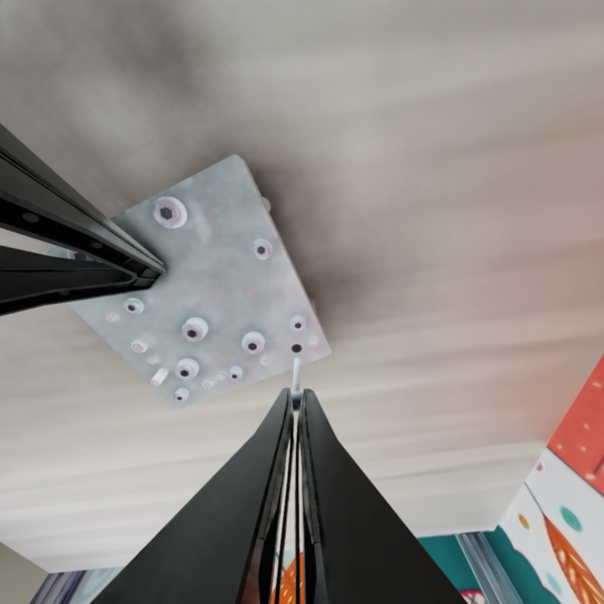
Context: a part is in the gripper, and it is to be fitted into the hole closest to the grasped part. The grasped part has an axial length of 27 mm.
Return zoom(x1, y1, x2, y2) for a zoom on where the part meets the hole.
zoom(250, 310, 350, 410)
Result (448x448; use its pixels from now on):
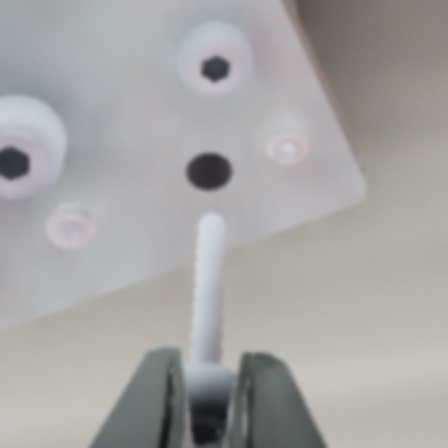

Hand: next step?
Tilt the part's back end 3° right and 5° toward the camera, pivoting on its leading end. Move the part 4 mm away from the camera. Then guide it straight in.
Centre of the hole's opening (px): (209, 171)
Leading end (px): (212, 221)
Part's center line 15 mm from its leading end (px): (207, 326)
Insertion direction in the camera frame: [-0.04, -0.43, 0.90]
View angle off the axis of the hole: 37°
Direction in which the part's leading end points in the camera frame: [0.01, -0.50, 0.87]
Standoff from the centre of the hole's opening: 15 mm
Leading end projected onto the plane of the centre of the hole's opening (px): (209, 145)
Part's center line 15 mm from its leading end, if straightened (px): (215, 317)
